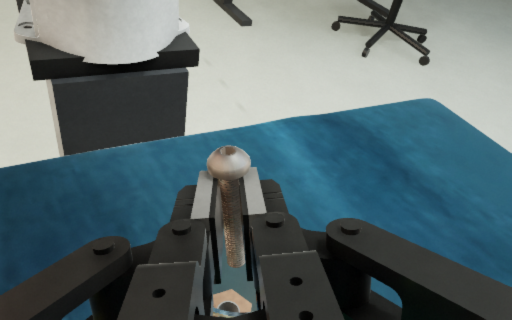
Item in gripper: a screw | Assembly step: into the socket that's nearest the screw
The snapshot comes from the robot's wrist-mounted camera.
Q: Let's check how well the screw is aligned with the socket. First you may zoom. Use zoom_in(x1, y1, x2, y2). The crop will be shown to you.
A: zoom_in(120, 150, 290, 320)
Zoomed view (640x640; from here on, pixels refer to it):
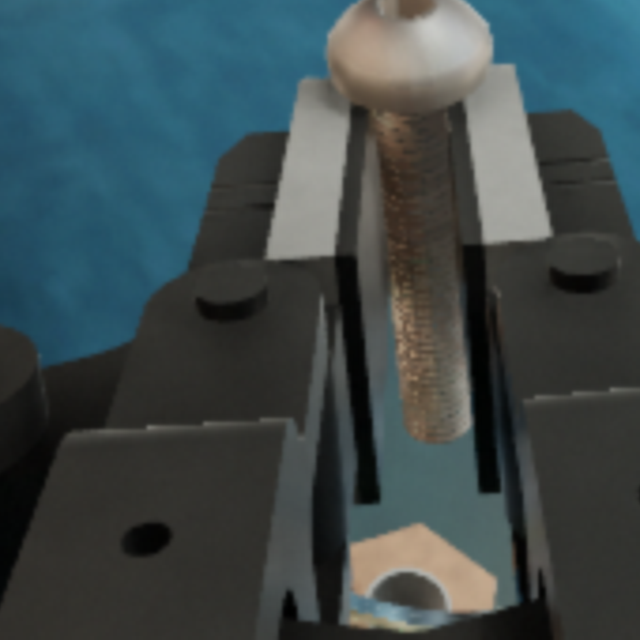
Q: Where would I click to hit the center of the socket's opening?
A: (408, 607)
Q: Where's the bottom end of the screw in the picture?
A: (439, 422)
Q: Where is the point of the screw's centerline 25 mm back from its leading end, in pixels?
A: (425, 251)
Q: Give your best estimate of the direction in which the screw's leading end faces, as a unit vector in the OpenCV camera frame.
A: [0.03, 0.82, 0.58]
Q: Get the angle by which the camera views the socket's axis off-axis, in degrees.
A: 30
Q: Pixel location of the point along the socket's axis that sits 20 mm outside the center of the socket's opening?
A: (429, 511)
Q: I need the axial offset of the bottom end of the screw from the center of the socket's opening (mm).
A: 29.7
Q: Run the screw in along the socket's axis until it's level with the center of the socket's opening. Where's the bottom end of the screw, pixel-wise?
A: (406, 570)
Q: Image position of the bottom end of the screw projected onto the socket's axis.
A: (441, 459)
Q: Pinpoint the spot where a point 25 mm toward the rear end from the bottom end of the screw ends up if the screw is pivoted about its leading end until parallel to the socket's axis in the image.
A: (473, 268)
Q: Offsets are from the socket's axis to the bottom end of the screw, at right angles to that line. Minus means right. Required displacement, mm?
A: -1.1 mm
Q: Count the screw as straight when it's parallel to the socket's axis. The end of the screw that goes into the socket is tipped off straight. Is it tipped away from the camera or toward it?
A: toward
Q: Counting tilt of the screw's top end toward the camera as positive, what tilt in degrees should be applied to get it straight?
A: 3°
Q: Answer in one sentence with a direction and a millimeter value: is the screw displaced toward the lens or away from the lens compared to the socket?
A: It is displaced 4.6 mm away from the lens.
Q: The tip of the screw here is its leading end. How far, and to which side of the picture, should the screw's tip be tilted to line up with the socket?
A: 11° to the left
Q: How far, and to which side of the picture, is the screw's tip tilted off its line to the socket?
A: 11° to the right
